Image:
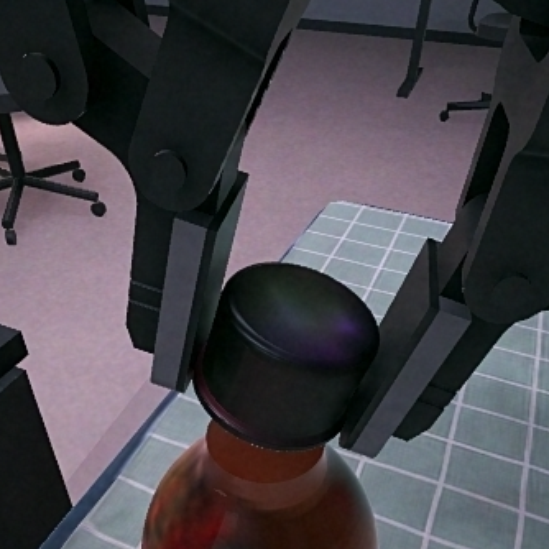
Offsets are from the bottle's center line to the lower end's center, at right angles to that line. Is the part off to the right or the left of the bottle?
It's off to the right.
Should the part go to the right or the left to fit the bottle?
It should go to the left.
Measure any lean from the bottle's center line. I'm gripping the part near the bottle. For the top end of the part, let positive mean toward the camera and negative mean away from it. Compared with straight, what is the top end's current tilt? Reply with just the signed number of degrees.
3
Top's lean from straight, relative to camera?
3° toward the camera.
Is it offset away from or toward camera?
Away
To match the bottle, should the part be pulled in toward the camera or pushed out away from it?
Pulled in
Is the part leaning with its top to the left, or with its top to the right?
Top to the right
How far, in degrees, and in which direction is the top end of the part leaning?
14° to the right
